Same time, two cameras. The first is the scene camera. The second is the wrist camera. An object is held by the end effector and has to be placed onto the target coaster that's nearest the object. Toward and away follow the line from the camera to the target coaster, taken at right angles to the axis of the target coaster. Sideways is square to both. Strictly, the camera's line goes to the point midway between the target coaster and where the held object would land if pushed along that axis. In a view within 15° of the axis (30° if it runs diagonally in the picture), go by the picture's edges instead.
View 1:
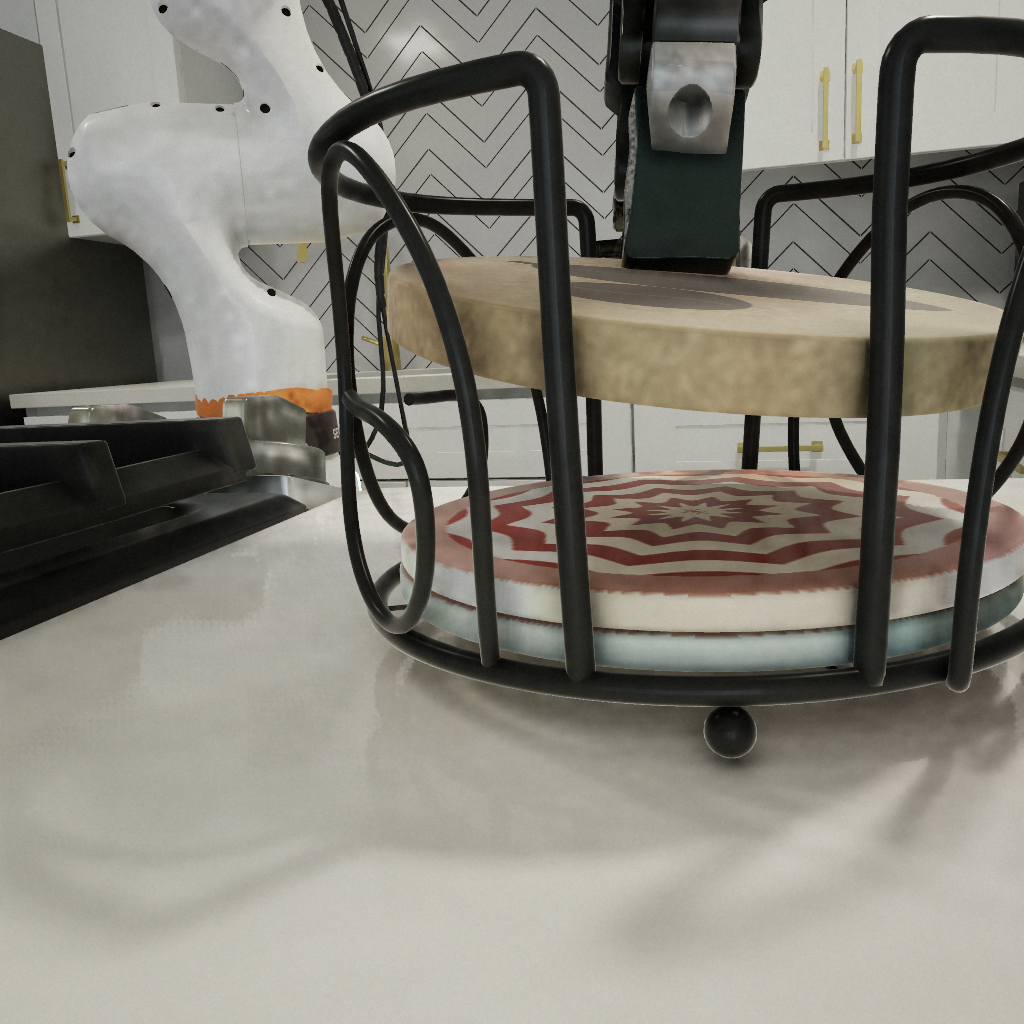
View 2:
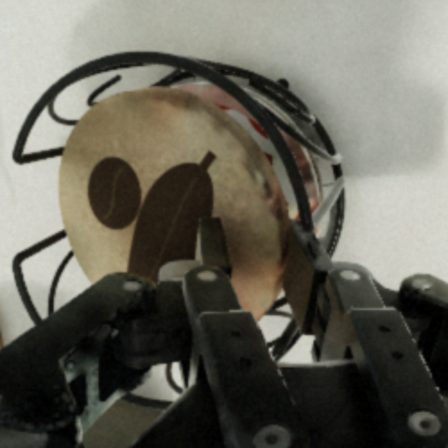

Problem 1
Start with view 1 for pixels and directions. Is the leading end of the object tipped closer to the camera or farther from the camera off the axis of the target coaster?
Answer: Farther
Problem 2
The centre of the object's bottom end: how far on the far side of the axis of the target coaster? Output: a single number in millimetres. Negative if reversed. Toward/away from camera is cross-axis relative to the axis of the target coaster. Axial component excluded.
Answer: 0
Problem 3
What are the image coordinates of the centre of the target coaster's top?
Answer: (695, 511)
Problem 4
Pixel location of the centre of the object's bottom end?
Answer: (685, 343)
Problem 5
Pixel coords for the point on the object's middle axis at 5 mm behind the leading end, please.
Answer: (689, 313)
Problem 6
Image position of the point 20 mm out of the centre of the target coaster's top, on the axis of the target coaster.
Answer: (693, 395)
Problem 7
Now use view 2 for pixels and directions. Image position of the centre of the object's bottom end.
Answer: (168, 219)
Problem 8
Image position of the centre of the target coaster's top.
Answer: (198, 205)
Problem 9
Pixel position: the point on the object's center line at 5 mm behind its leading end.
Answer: (160, 223)
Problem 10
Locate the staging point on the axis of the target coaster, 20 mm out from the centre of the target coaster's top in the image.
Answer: (178, 216)
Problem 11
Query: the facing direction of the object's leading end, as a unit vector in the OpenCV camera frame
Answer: [0.62, -0.22, 0.76]
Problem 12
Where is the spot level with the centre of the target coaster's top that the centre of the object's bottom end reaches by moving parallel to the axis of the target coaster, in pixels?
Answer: (198, 202)
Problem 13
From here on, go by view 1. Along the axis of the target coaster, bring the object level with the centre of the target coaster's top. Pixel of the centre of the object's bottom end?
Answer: (688, 511)
